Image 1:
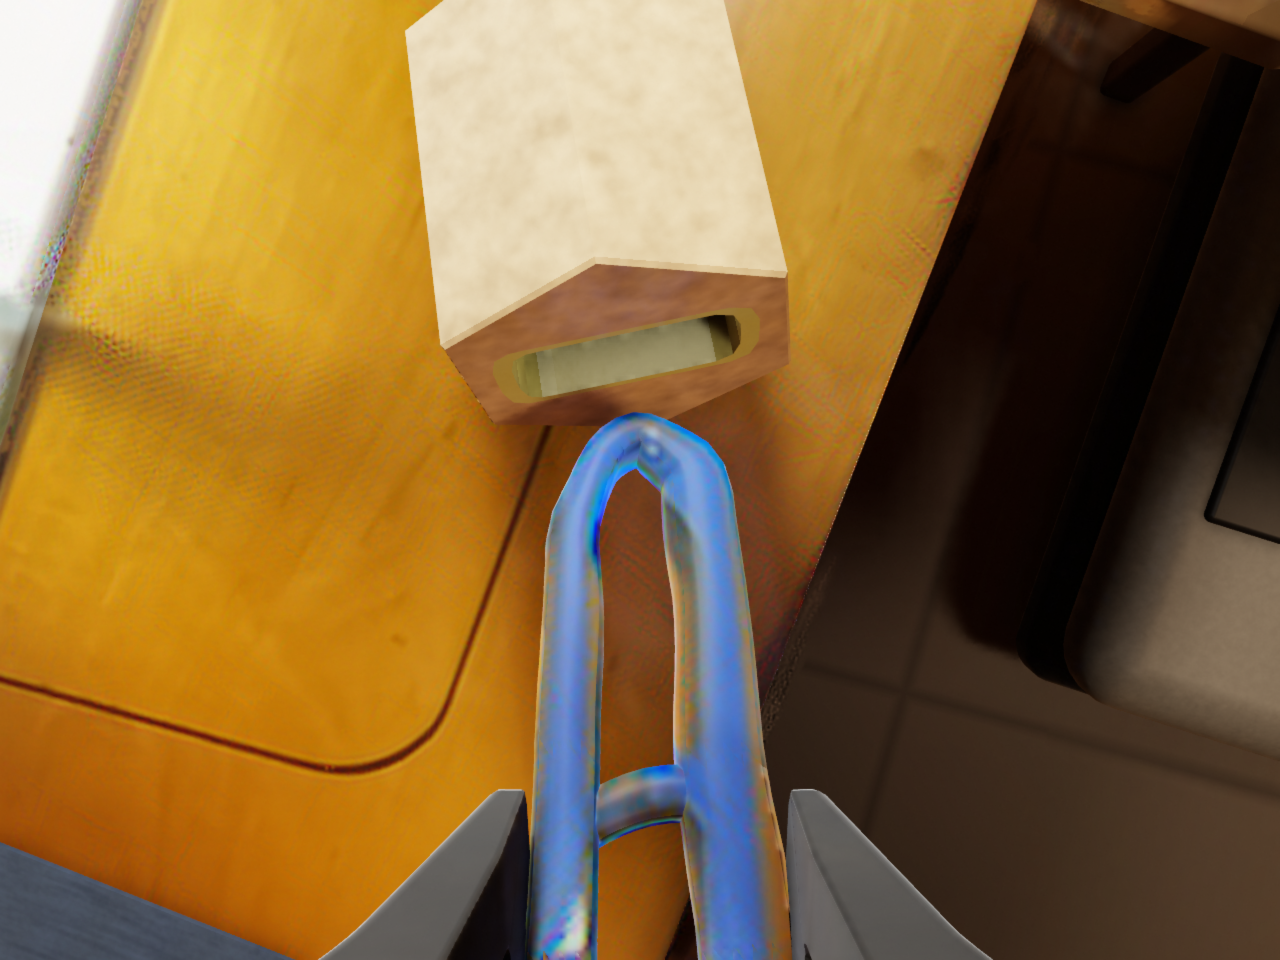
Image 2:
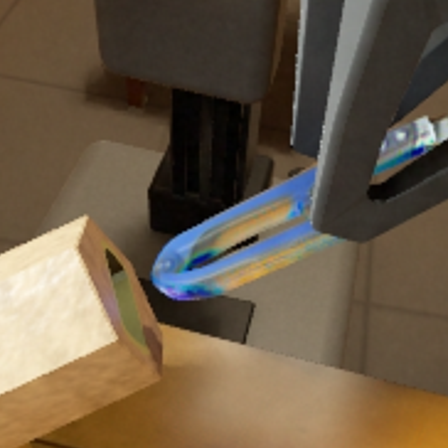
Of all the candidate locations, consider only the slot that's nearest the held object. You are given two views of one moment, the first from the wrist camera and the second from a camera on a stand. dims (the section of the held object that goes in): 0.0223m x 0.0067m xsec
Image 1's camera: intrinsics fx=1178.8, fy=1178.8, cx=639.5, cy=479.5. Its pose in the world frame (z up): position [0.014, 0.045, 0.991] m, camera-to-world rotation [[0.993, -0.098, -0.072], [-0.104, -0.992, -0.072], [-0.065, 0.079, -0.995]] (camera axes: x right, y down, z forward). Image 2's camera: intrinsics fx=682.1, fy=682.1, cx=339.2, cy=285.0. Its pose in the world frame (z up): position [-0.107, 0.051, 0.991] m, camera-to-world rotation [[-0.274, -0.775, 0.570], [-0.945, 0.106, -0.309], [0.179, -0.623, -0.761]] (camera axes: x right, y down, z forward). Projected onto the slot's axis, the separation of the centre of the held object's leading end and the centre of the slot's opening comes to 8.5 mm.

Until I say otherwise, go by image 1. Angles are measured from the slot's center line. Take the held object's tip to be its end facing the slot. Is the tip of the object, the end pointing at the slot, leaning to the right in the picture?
Yes
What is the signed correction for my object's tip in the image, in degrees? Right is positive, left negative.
-8°
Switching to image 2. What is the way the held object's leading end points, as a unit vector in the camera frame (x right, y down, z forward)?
[-0.90, 0.39, 0.17]
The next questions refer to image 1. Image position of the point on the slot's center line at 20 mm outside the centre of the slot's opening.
(654, 512)
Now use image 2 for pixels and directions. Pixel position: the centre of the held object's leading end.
(156, 282)
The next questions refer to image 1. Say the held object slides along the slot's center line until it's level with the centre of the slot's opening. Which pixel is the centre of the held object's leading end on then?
(628, 357)
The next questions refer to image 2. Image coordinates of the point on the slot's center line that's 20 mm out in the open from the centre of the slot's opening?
(197, 262)
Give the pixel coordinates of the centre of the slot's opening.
(124, 296)
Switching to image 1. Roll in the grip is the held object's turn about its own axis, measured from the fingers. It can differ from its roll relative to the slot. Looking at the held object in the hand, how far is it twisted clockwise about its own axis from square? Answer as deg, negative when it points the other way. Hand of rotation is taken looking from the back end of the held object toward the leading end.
1
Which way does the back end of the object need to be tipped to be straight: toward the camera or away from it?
The back end needs to be tipped away from the camera.
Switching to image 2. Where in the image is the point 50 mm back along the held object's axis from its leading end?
(335, 199)
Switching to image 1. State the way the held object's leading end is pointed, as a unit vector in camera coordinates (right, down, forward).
[-0.02, -0.88, 0.47]
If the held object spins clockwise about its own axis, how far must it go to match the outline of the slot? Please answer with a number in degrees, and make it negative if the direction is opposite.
-9
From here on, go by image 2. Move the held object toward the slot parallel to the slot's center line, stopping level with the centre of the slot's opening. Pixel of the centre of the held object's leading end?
(125, 296)
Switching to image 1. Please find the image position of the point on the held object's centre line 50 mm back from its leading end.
(648, 860)
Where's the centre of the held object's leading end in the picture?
(639, 422)
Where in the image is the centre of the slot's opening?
(627, 357)
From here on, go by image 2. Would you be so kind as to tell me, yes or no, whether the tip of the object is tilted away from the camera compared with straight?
Yes
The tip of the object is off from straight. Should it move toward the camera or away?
toward
